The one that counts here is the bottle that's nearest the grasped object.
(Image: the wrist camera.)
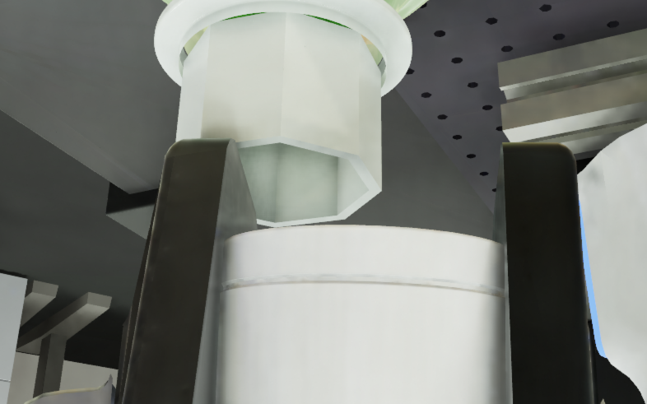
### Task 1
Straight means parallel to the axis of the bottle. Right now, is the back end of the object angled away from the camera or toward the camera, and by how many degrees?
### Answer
Away from the camera, 13 degrees

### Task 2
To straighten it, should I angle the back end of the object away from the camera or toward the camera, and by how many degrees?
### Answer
Toward the camera, 13 degrees

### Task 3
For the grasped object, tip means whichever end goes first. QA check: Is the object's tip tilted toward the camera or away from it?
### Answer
The tip is tilted 13° toward the camera.

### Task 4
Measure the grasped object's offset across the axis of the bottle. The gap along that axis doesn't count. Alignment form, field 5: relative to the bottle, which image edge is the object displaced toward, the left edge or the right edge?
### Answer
Right edge

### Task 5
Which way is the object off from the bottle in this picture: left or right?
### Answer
right

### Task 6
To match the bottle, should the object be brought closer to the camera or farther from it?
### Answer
Farther

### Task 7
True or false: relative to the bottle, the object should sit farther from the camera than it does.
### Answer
True

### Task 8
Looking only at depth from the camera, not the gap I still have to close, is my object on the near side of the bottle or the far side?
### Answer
It's on the near side.
